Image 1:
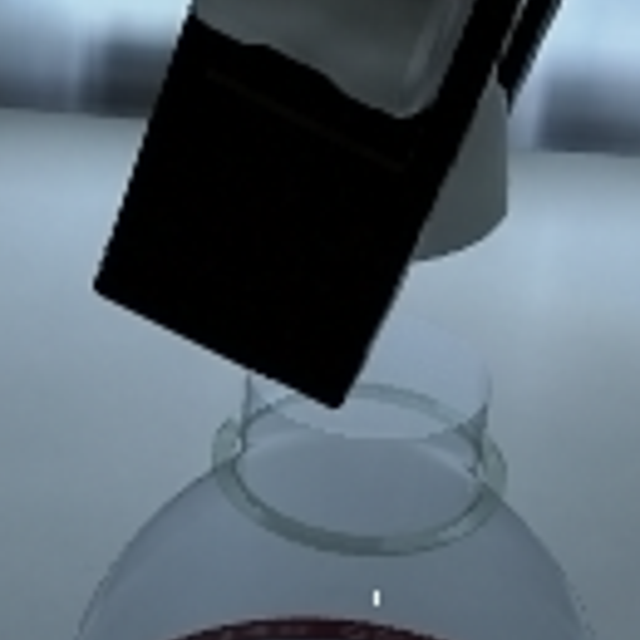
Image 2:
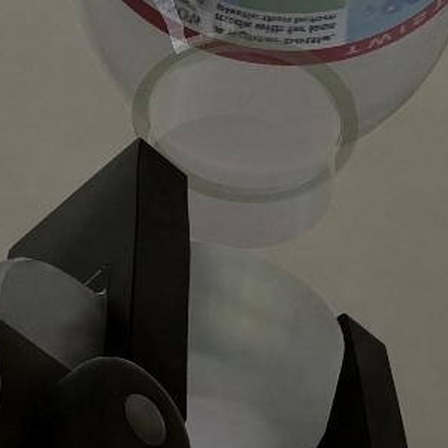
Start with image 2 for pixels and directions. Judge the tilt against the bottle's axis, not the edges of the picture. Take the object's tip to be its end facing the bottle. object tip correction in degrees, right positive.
-7
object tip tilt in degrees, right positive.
7
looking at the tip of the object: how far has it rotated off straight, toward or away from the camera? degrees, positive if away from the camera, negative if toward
-2°
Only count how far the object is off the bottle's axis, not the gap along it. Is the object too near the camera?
No
